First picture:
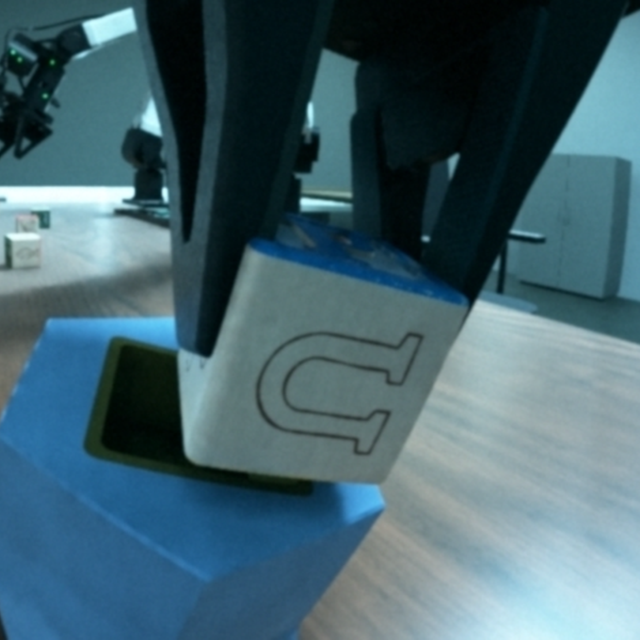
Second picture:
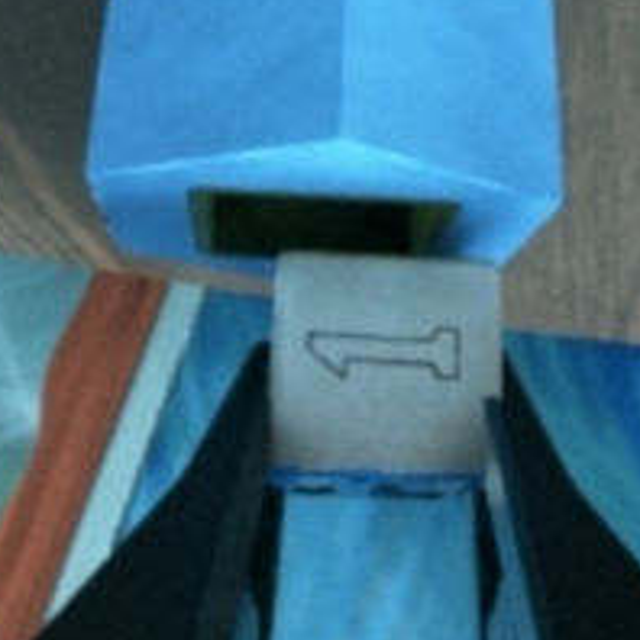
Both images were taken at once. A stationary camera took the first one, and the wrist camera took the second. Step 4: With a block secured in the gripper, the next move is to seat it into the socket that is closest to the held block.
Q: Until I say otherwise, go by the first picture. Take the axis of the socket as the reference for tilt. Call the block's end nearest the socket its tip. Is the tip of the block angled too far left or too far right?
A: Too far right
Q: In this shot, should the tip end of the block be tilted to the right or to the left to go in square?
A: It should be tilted to the left.
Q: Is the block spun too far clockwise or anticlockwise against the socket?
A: anticlockwise
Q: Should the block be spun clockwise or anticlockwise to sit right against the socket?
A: clockwise
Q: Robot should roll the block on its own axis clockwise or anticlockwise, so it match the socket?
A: clockwise
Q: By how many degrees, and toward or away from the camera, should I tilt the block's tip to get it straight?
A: 3.8 degrees, away from the camera.
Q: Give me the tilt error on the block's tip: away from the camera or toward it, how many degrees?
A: Toward the camera, 3.8°
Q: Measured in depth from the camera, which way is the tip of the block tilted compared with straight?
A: Toward the camera
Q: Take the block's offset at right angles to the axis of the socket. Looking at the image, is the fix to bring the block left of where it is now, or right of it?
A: The fix is to bring it left.
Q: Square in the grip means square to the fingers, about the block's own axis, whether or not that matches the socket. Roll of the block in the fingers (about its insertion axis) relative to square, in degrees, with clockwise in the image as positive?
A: 5.0°
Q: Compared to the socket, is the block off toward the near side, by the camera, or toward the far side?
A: Toward the near side, 4 mm.
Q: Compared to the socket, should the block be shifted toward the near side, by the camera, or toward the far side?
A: Toward the far side, 4 mm.
